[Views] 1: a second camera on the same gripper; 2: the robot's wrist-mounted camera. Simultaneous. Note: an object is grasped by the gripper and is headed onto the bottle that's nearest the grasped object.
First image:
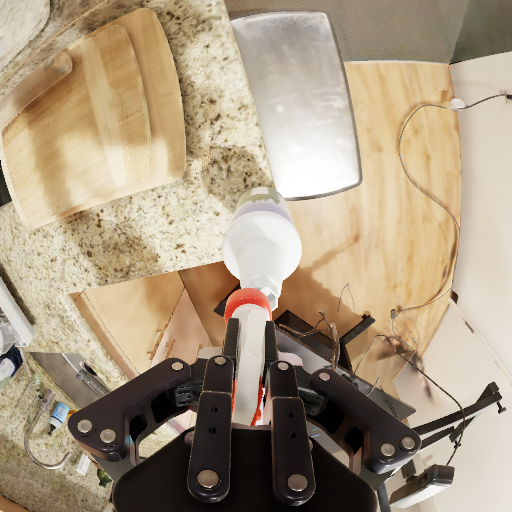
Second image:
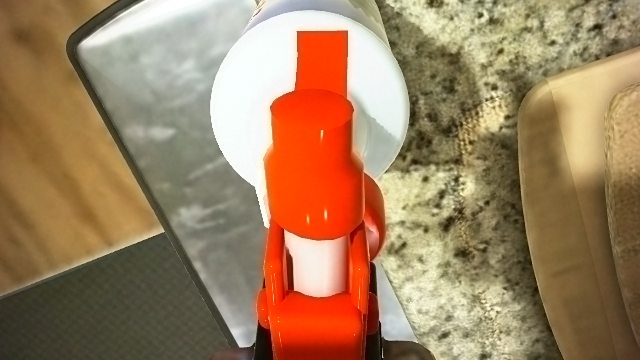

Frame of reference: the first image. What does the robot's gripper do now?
Tilt the object's back end 3 degrees left and 11 degrees away from the camera, pivoting on its leading end. Shift the object 9.2 mm right and 1.8 mm towards the camera. Then guide it straight on.
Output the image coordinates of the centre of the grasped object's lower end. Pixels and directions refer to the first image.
(248, 308)
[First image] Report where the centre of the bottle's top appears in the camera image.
(260, 301)
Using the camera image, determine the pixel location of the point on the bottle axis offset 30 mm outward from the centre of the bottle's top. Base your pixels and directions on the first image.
(260, 328)
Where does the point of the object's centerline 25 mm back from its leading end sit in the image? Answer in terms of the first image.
(248, 325)
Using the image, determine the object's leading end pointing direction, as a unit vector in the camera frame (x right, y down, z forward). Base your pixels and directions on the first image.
[-0.03, -0.26, 0.97]
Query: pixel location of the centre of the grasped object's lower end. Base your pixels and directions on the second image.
(329, 206)
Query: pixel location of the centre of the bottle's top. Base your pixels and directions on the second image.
(301, 205)
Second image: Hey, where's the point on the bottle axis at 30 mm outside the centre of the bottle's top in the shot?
(296, 254)
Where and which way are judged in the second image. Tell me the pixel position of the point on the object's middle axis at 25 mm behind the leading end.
(327, 263)
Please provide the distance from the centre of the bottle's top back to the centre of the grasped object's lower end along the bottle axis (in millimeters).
6.7 mm
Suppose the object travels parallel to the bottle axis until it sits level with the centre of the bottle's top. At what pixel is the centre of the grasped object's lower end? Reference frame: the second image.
(329, 197)
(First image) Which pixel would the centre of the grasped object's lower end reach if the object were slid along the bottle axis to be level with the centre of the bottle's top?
(248, 302)
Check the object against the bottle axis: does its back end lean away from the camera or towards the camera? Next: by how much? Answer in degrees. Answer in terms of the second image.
Away, 12 degrees
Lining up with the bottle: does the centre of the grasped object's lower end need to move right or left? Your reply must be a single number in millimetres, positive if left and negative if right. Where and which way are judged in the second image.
8.8
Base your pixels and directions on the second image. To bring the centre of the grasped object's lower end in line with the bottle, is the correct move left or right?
Left
